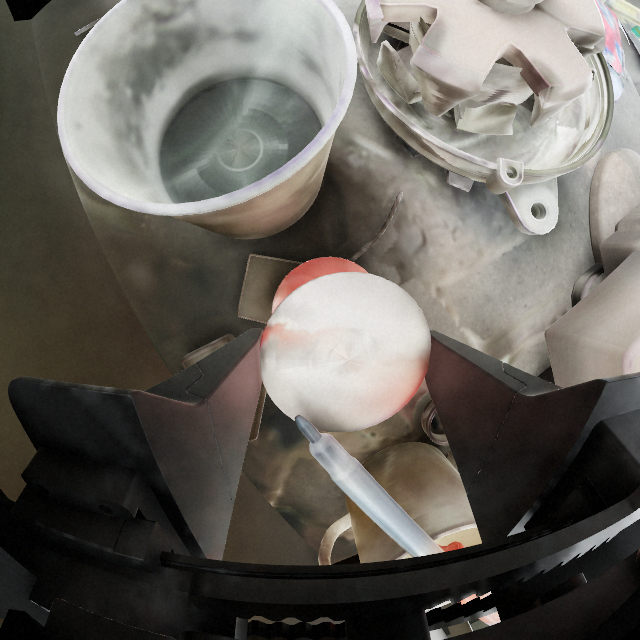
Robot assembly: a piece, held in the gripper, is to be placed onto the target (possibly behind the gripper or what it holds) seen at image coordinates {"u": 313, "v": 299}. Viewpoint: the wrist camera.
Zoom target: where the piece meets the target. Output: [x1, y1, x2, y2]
[170, 130, 490, 450]
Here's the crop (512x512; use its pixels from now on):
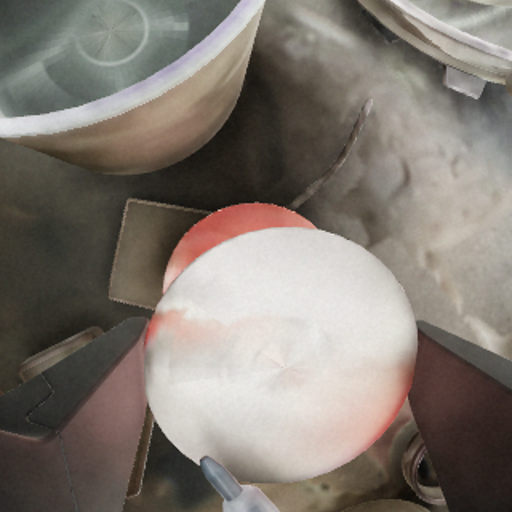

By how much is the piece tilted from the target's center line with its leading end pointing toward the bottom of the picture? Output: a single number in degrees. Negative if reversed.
-5

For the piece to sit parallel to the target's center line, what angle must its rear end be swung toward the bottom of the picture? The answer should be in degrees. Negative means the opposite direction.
-5

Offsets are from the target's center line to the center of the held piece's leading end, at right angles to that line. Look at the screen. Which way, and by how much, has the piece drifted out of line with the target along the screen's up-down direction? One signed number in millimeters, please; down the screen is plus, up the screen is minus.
+5 mm

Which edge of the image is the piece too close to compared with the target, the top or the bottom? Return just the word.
bottom

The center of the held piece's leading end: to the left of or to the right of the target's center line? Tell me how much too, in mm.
Right, 7 mm
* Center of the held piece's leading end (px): [252, 290]
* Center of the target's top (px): [229, 270]
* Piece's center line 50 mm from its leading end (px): [271, 343]
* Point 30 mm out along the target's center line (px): [235, 282]
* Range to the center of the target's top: 17.1 cm

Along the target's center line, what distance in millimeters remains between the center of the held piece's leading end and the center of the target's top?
Hard to tell when looking along the axis: probably 0 to 15 mm. A side view would help.
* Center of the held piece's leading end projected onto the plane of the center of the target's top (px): [249, 286]
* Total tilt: 5 degrees
